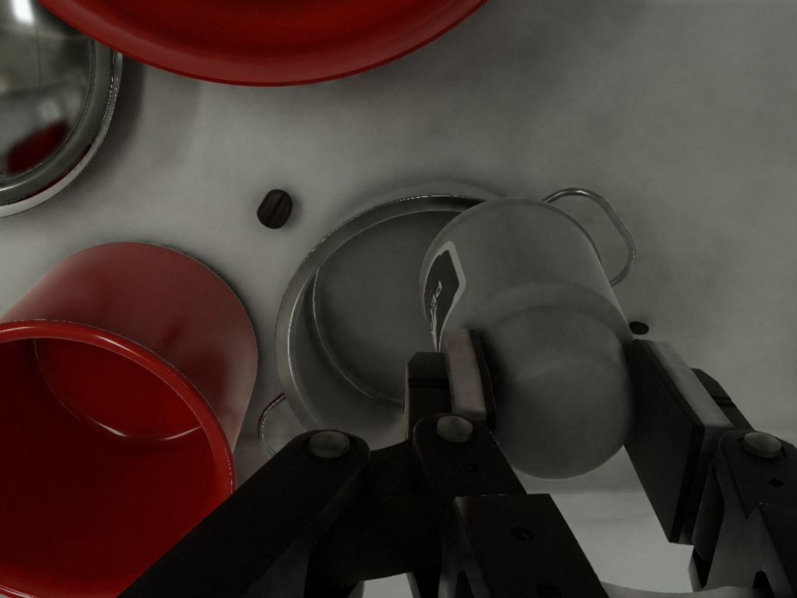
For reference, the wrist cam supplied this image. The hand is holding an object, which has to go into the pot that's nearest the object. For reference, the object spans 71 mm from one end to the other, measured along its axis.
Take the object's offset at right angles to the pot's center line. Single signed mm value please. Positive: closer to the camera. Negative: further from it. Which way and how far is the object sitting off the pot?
29
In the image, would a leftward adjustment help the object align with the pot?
Yes
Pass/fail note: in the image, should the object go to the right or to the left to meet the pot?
To the left
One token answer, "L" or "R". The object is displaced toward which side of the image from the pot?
R
